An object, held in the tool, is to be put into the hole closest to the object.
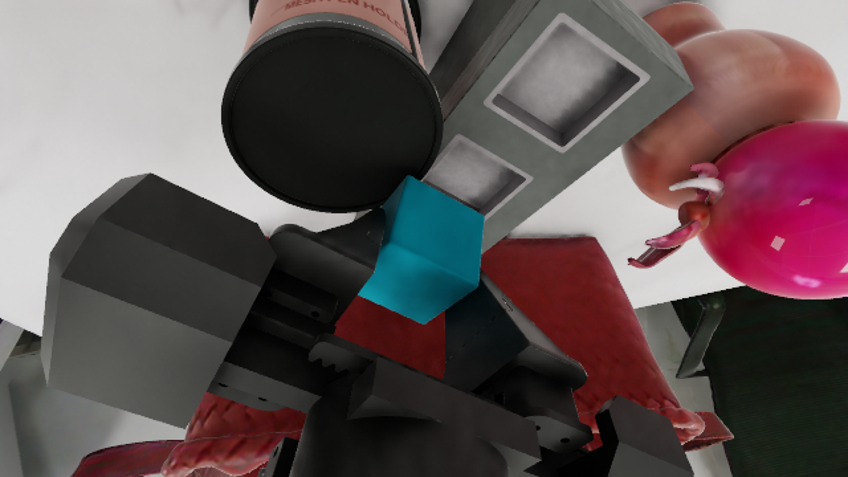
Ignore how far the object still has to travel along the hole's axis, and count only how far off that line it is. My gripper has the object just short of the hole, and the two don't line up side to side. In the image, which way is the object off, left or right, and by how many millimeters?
Left, 18.6 mm
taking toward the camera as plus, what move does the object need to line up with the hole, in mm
-5.4 mm
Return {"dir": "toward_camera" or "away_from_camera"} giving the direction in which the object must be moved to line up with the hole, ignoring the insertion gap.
{"dir": "away_from_camera"}
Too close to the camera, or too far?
Too close.
